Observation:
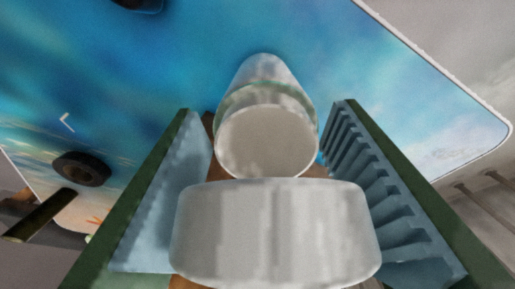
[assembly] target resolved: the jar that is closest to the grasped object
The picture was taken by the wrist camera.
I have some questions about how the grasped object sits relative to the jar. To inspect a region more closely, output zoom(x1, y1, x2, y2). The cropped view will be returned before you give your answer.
zoom(160, 29, 420, 289)
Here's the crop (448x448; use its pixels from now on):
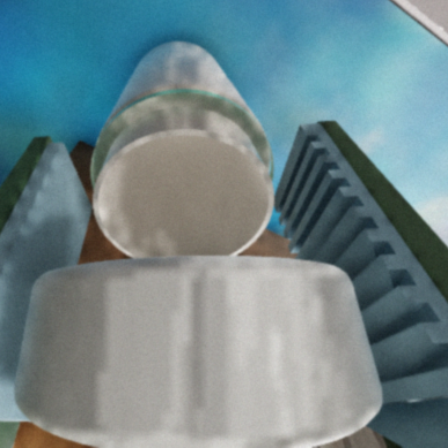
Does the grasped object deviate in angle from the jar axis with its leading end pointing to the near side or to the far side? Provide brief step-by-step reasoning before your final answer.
If it were straight, the grasped object would be seen about 55° from end-on
It's seen about 84° from end-on
Its tail end leans 84 - 55 = 29° to the far side, so its leading end points to the near side
Answer: Near side
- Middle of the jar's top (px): (182, 213)
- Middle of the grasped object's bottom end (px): (186, 279)
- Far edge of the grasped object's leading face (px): (186, 289)
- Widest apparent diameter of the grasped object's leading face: 309 px
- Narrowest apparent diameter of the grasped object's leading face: 37 px
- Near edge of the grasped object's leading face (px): (184, 252)
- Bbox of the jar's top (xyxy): [92, 129, 274, 269]
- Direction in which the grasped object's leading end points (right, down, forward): [-0.01, -0.92, 0.39]
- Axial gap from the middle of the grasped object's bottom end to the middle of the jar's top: 18.5 mm
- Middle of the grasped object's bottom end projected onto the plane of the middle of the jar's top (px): (183, 214)
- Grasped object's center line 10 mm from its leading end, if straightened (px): (188, 335)
